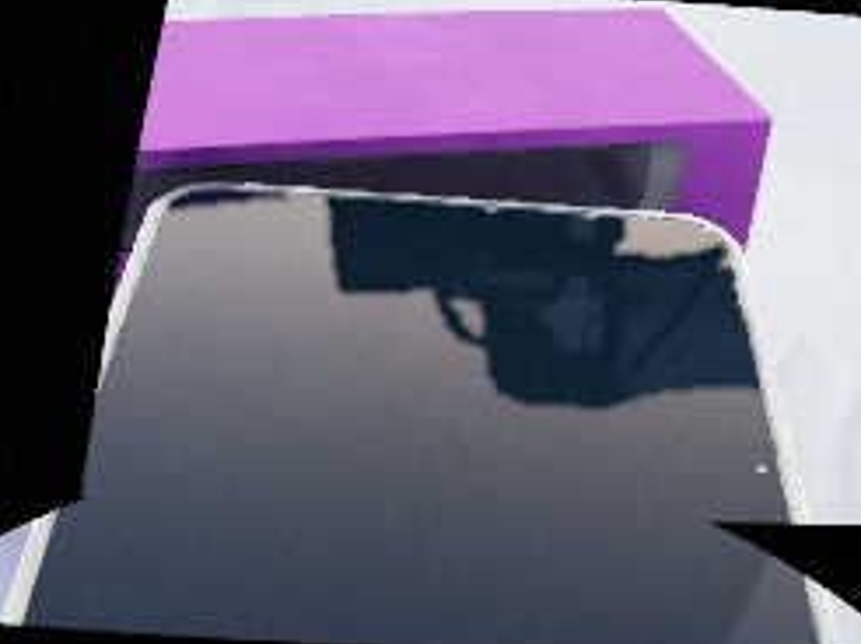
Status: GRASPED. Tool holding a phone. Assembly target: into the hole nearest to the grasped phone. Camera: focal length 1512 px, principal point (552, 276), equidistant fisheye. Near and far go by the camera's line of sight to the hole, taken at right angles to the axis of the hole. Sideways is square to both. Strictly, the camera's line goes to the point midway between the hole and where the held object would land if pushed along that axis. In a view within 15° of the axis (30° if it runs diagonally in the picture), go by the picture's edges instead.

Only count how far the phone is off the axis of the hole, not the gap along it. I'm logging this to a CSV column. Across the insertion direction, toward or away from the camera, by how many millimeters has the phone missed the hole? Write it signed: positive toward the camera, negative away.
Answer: -2.4

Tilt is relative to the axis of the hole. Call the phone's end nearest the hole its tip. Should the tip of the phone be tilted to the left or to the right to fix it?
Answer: The tip should be tilted to the left.

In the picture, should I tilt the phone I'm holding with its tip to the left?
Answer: Yes

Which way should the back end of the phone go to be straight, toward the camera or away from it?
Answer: Away from the camera, by 7°.

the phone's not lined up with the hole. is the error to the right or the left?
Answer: to the right

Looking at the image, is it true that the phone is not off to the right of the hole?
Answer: No

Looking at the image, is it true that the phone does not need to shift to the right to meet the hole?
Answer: Yes
